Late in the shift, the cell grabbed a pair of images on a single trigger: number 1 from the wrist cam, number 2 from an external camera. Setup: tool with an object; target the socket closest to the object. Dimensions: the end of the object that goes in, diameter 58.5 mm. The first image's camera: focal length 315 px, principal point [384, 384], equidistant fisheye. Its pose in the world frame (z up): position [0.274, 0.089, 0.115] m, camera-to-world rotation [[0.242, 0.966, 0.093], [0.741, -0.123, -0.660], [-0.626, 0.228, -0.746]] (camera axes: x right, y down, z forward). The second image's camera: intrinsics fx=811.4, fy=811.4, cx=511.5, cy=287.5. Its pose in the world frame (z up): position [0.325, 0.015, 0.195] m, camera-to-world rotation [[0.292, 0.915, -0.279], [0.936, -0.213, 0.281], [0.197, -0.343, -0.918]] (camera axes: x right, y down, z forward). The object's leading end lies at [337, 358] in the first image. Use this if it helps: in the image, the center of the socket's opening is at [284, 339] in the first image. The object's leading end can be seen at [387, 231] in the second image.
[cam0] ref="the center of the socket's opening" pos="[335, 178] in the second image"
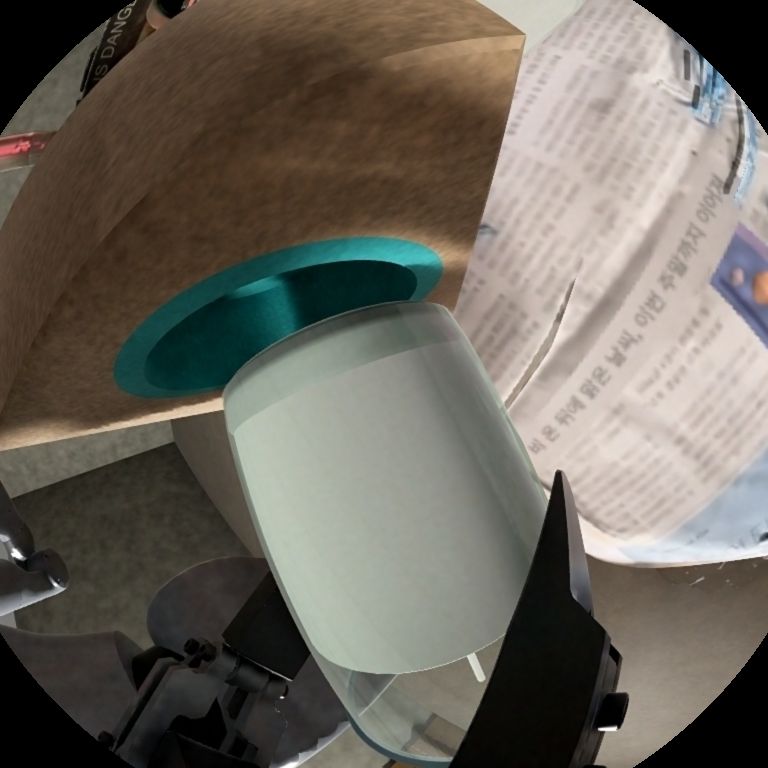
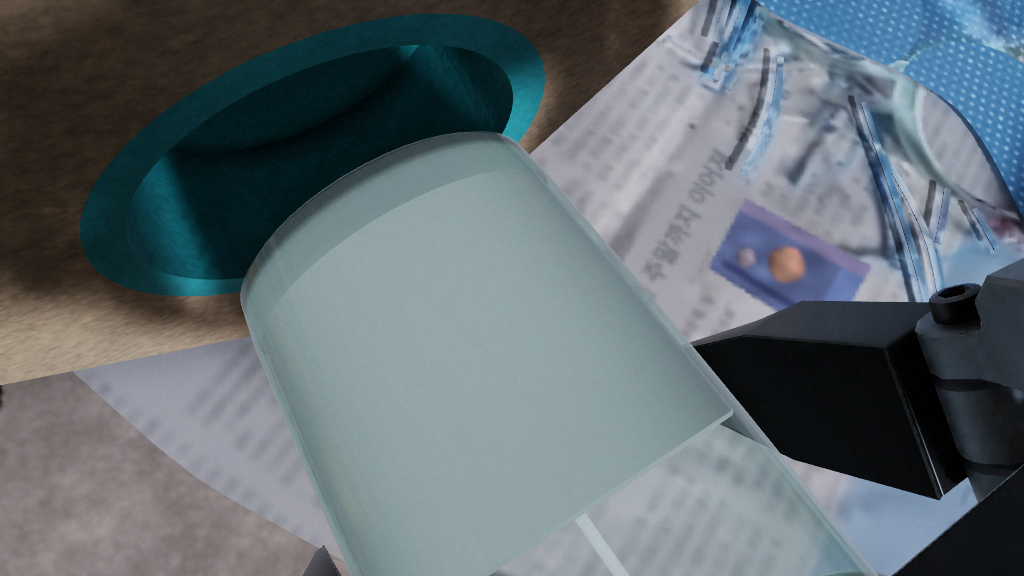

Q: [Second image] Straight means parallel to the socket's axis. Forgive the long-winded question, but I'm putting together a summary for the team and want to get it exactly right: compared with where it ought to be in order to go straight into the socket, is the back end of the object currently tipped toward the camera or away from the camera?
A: Toward
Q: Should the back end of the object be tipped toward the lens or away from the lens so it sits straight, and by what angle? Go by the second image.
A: Away from the lens, 3°
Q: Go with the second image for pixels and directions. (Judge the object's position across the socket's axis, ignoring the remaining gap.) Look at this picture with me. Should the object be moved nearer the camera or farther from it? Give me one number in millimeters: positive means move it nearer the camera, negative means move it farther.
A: +8.8 mm
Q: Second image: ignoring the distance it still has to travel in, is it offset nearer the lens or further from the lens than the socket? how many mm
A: further from the lens, 8.8 mm
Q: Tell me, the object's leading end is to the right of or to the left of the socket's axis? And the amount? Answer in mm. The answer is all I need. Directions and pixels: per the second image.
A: 3.9 mm right
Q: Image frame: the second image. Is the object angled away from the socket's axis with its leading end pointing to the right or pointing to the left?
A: left
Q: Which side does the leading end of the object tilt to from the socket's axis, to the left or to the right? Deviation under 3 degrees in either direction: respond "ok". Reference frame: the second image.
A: left
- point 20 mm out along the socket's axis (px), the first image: [315, 423]
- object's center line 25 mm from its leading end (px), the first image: [379, 464]
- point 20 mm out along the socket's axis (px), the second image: [387, 287]
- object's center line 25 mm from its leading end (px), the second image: [462, 354]
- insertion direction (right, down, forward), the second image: [-0.45, -0.86, 0.23]
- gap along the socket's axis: 8.4 mm
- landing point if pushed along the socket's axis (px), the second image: [366, 189]
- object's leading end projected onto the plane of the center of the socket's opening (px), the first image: [324, 324]
